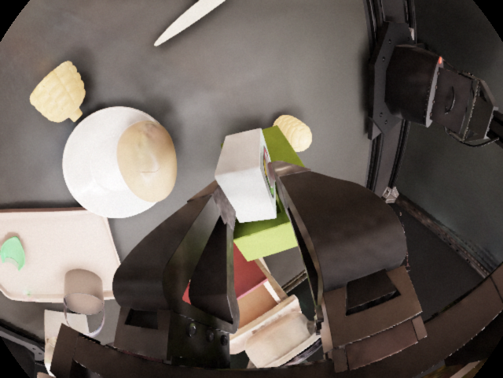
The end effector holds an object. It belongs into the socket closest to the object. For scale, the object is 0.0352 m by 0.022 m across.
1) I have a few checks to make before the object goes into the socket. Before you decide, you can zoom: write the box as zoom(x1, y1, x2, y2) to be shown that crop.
zoom(200, 130, 350, 280)
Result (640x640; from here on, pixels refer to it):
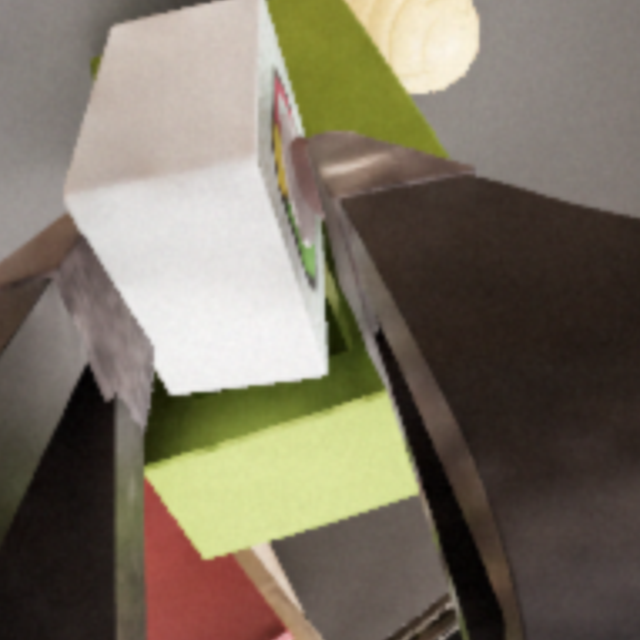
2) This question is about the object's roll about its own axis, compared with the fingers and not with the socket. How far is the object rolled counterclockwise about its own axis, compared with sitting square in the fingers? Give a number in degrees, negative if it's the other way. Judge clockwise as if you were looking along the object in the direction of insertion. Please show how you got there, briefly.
Across its leading end, its midline runs from (182, 299) to (324, 277)
Square in the fingers, that would run from (182, 305) to (323, 271)
So it's rolled about 7° clockwise
Answer: -7
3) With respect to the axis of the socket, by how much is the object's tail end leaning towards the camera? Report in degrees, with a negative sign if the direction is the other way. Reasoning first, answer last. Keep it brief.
If it were straight, the object would be seen about 44° from end-on
It's seen about 44° from end-on
Its tail end leans 44 - 44 = 0°
Answer: 0
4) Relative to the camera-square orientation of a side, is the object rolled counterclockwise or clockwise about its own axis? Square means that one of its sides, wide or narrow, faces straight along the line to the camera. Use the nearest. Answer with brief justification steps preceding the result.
Across its leading end, its midline runs from (182, 299) to (324, 277)
Square to the camera, that would run from (183, 314) to (320, 261)
So it's rolled about 17° clockwise
Answer: Clockwise
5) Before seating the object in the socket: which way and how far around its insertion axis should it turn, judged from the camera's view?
counterclockwise 14°
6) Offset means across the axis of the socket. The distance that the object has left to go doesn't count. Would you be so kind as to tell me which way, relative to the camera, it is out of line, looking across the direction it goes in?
Toward the camera
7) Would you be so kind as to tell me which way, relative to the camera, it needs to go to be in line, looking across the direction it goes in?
Away from the camera
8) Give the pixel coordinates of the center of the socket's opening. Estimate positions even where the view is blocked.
(246, 279)
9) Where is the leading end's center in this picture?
(252, 288)
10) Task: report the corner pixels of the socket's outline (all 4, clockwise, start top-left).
(155, 225), (292, 179), (358, 347), (189, 401)
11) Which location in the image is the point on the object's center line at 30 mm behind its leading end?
(187, 122)
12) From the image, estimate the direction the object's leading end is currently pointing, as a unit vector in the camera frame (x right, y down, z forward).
[0.28, 0.68, 0.68]
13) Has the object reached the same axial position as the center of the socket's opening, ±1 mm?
No
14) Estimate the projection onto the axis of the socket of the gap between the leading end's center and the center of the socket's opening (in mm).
3.5 mm
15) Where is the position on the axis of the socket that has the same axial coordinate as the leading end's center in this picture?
(240, 264)
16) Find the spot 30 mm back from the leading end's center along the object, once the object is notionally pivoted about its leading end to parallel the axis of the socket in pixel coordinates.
(191, 122)
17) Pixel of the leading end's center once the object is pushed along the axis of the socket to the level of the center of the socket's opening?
(257, 304)
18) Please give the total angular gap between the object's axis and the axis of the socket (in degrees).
1 deg
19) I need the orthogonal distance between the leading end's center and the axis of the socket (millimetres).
5.4 mm
